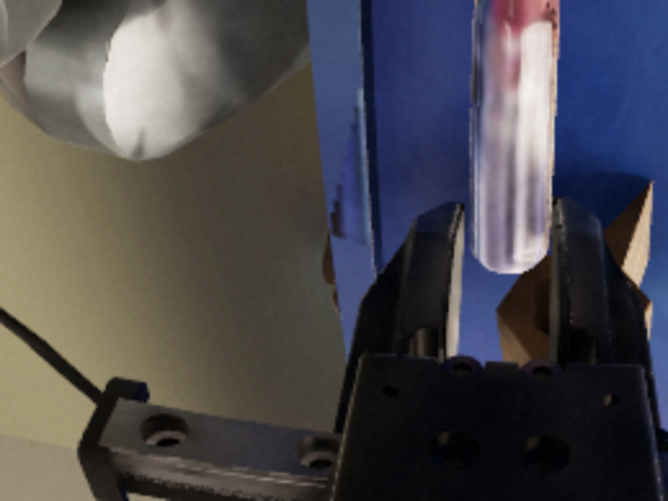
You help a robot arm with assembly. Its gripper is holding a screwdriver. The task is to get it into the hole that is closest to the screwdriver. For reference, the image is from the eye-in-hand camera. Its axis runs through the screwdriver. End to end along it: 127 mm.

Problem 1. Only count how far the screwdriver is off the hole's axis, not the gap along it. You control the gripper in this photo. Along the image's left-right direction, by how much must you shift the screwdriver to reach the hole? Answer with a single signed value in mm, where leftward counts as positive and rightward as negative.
-14 mm
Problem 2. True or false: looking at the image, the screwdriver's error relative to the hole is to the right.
False
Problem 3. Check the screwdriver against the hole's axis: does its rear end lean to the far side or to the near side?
far side
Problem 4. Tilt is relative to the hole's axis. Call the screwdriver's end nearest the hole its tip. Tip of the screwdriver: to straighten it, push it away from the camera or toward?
Away
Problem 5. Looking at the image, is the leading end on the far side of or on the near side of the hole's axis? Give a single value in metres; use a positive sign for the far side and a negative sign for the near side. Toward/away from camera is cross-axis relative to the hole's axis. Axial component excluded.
-0.004
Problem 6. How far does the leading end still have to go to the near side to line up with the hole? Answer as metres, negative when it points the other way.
-0.004
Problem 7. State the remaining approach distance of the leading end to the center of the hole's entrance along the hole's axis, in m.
0.026 m
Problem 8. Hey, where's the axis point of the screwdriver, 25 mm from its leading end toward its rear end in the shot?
x=511, y=163
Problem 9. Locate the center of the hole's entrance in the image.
x=573, y=305
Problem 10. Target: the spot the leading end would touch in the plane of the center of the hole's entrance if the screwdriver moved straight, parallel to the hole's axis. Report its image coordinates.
x=516, y=321
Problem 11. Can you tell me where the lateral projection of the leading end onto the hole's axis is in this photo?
x=571, y=240
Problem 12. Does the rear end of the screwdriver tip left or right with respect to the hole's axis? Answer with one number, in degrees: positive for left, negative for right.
-5.4
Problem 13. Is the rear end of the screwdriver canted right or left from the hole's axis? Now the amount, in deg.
right, 5.4°
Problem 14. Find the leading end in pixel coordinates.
x=508, y=257
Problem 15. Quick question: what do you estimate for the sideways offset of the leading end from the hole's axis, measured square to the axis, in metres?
0.014 m
